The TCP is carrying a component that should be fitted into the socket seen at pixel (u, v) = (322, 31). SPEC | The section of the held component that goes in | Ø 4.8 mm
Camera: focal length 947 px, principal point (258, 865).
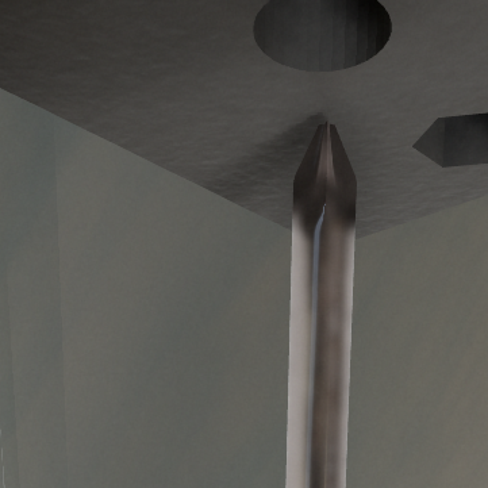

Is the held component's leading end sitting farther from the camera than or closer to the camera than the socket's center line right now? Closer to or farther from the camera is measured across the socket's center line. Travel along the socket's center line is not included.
farther

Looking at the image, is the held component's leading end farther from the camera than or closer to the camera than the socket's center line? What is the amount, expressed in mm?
9 mm farther

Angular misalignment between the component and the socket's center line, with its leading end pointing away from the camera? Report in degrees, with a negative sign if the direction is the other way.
+1.0

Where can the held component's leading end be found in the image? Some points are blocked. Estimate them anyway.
(326, 124)

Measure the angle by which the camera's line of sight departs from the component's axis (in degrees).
64.1

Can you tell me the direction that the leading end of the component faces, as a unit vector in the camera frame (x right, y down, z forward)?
[0.02, -0.98, -0.21]

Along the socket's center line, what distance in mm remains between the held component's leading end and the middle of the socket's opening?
1 mm

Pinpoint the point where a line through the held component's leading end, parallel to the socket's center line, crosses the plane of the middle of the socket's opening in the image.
(327, 106)
